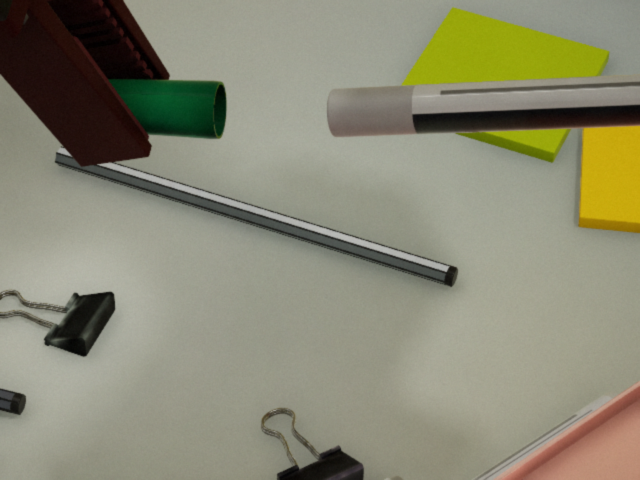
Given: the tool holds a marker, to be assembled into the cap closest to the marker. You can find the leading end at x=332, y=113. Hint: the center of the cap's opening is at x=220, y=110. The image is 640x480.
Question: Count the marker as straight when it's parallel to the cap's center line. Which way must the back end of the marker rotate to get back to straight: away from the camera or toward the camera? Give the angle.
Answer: Away from the camera, 6°

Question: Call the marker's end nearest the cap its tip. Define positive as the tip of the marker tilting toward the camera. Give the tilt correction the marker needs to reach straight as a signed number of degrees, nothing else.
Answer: 6

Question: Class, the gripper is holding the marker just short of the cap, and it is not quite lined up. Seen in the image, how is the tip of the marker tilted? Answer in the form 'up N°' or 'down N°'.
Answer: down 5°

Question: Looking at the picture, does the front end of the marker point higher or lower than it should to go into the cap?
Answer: lower

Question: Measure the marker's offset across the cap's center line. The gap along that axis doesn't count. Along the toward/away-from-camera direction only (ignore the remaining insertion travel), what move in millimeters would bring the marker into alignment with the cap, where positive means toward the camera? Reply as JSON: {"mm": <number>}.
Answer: {"mm": 2.3}

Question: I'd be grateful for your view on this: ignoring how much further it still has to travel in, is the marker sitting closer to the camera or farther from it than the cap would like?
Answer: farther

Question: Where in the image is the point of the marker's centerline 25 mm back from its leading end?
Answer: x=421, y=109

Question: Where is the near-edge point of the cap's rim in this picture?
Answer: x=214, y=110

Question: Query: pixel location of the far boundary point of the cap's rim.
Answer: x=225, y=110

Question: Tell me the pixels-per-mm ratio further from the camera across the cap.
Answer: 0.8

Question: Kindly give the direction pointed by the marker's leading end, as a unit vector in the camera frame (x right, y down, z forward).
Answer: [-0.96, 0.02, 0.28]

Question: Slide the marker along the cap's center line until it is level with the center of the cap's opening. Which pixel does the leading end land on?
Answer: x=222, y=108
